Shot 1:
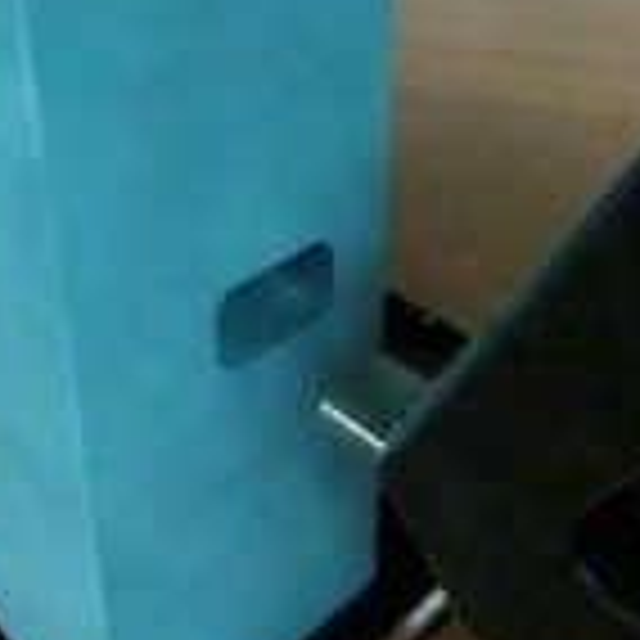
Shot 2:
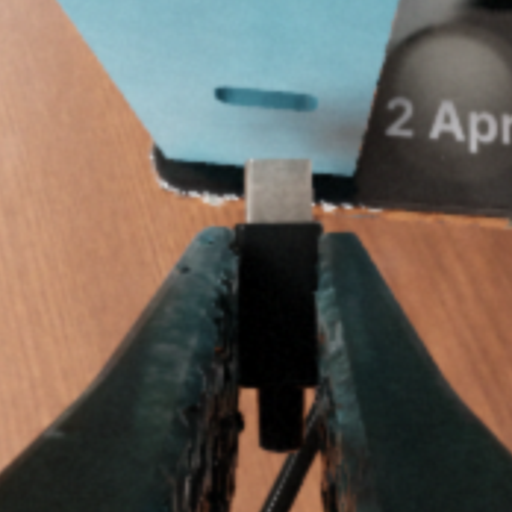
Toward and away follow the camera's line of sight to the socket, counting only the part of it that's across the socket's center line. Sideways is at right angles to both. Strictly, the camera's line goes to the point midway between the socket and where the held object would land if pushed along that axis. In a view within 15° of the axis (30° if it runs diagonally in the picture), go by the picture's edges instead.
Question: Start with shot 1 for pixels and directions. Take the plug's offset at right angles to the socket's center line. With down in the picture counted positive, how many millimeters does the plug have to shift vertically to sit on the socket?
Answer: -2.2 mm
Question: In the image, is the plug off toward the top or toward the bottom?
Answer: Bottom
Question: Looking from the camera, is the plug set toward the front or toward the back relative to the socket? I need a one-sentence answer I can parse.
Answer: It is set toward the back.
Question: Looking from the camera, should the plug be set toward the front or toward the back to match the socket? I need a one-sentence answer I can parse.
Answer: It should be set toward the front.
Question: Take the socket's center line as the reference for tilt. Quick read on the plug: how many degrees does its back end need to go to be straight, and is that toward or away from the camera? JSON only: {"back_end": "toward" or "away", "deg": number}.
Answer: {"back_end": "toward", "deg": 9}
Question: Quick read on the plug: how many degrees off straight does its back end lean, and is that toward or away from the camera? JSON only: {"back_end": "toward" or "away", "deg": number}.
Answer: {"back_end": "away", "deg": 9}
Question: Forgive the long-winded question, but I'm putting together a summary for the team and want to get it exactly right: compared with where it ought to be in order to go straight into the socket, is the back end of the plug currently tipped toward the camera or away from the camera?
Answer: Away
